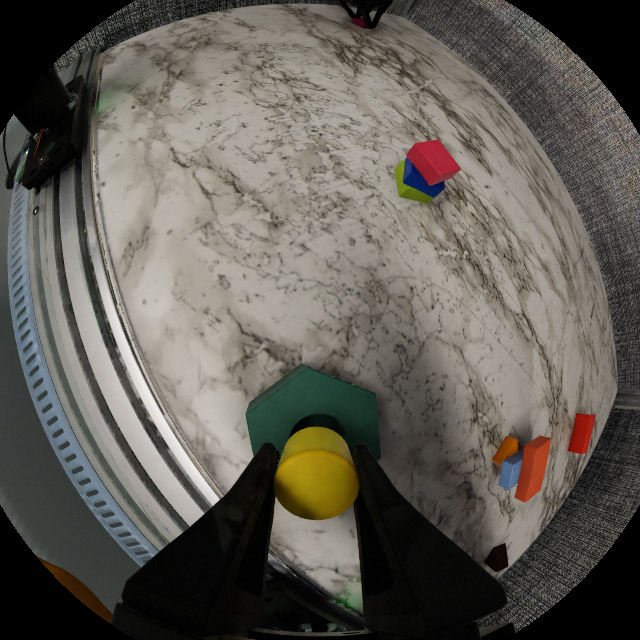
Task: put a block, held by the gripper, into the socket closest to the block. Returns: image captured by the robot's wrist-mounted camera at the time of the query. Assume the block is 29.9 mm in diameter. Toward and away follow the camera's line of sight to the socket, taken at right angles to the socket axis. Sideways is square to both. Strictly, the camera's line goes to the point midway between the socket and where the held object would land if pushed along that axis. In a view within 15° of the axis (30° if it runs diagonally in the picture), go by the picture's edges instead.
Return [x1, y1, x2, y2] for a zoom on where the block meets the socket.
[220, 360, 380, 520]
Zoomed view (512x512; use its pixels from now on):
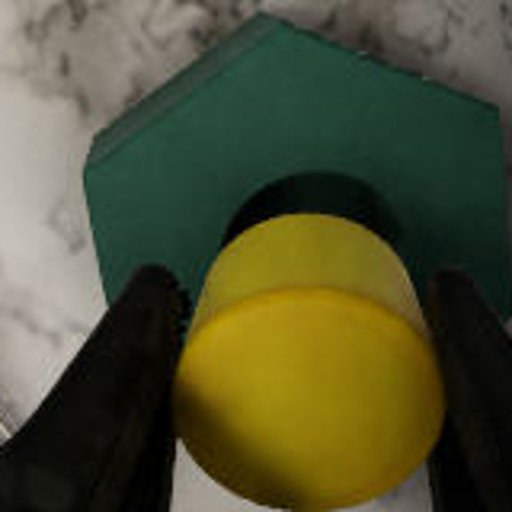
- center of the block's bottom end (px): [308, 308]
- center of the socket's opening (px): [314, 259]
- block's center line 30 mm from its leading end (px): [309, 408]
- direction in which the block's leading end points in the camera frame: [-0.02, 0.14, 0.99]
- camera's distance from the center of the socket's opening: 14.0 cm
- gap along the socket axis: 20.1 mm
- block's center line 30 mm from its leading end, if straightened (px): [359, 413]
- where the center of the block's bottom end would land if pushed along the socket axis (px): [285, 259]
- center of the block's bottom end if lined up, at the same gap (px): [341, 307]
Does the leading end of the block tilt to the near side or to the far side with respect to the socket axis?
far side
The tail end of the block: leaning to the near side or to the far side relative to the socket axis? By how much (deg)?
near side, 6°
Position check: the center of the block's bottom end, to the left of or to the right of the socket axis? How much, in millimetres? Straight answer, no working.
left, 4.3 mm
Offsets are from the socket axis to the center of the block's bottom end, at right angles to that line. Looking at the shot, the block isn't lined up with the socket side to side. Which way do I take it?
Right
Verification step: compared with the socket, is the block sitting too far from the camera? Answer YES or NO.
NO
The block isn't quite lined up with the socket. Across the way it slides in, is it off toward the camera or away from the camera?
toward
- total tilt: 11°
